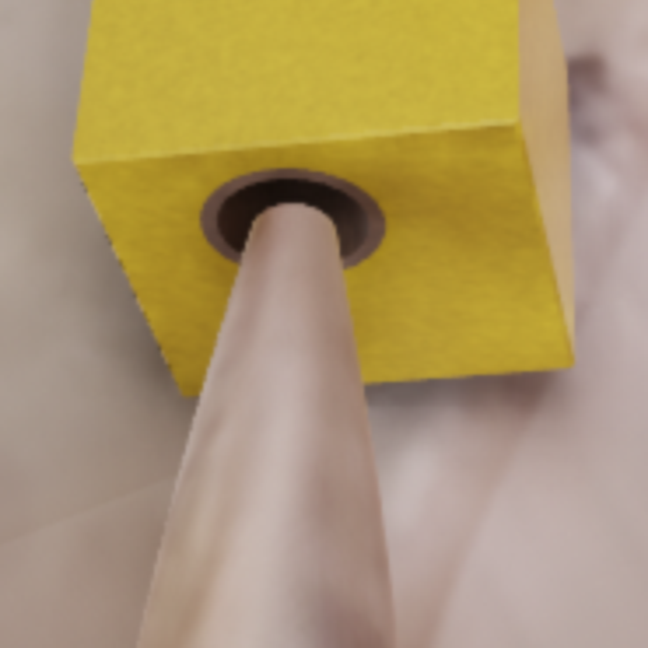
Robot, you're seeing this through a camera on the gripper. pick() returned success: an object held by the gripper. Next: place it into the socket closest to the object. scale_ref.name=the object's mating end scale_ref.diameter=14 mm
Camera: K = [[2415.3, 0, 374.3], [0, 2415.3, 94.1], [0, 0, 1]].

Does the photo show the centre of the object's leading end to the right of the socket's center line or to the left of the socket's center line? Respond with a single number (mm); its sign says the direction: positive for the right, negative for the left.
0.1
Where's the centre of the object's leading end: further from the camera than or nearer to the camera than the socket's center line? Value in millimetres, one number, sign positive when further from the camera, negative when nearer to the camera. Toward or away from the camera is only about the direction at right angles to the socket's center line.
-9.7
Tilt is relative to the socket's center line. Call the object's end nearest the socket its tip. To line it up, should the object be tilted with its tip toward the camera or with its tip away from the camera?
Tilt it 8.5° with its tip toward the camera.
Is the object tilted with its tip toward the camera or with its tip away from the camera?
It's tilted 8.5° with its tip away from the camera.
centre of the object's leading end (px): (294, 219)
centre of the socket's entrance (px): (293, 224)
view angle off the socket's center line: 54.3 degrees
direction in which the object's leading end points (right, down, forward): [0.02, -0.68, 0.74]
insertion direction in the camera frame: [0.03, -0.78, 0.63]
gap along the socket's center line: 6.4 mm
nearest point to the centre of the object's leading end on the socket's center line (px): (289, 274)
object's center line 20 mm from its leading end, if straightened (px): (284, 390)
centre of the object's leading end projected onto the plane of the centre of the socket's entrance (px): (297, 168)
